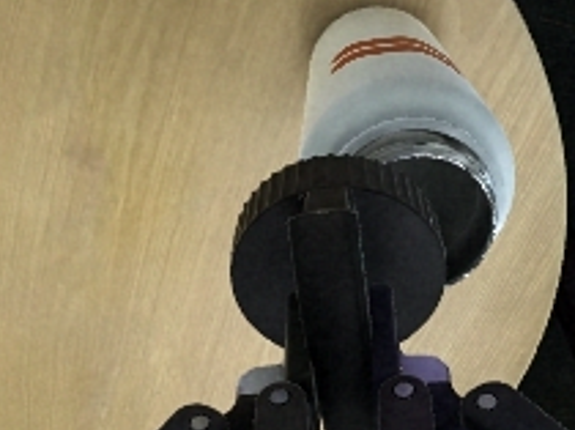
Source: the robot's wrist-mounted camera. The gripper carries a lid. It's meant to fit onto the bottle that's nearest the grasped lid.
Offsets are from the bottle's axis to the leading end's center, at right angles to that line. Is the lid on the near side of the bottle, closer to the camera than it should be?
Yes
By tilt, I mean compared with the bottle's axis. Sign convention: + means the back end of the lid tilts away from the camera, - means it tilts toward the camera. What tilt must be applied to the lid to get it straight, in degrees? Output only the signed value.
-6
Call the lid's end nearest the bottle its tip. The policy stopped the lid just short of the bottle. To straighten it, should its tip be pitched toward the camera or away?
Its tip should be pitched away from the camera.
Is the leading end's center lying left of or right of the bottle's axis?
left
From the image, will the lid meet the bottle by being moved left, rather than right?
No
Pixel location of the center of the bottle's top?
[418, 227]
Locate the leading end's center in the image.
[337, 245]
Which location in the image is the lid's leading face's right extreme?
[439, 230]
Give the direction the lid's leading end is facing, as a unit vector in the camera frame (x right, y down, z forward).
[-0.06, -0.52, 0.86]
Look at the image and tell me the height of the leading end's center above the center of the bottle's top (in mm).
15 mm
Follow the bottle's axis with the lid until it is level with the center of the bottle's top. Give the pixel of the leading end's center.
[336, 224]
